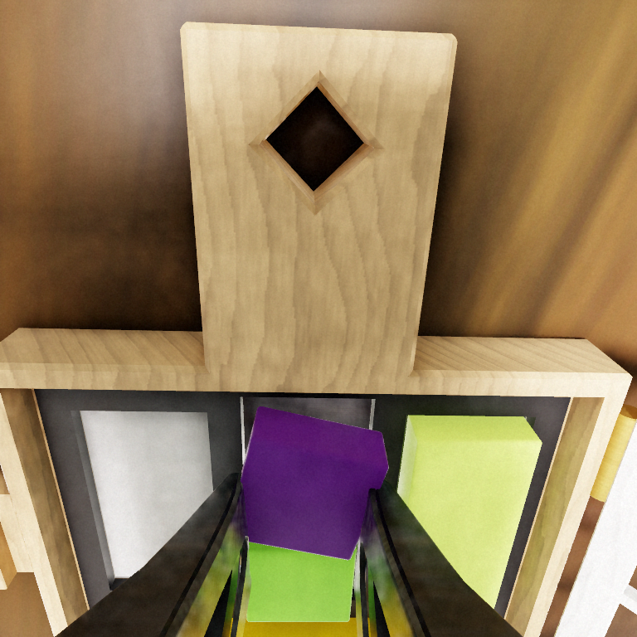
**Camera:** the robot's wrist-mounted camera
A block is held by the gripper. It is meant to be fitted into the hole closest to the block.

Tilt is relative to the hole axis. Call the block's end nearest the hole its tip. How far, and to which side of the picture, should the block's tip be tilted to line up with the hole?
2° to the left

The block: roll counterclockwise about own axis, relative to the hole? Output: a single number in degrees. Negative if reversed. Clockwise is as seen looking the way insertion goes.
-13

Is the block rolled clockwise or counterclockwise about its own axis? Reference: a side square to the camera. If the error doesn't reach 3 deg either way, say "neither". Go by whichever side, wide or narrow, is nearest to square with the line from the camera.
clockwise

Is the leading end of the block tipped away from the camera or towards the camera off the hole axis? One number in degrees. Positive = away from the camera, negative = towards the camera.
-1

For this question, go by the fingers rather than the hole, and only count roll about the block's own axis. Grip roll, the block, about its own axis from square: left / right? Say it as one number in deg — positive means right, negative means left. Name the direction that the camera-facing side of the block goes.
12

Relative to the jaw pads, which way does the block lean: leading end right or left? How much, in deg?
0 deg
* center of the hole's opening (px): [306, 451]
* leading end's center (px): [306, 465]
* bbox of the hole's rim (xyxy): [239, 396, 375, 500]
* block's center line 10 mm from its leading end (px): [304, 500]
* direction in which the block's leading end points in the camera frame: [0.00, -0.42, 0.91]
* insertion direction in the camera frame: [-0.03, -0.41, 0.91]
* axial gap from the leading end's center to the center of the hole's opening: 5 mm
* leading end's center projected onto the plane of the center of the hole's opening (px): [305, 451]
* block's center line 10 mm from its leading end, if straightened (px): [306, 500]
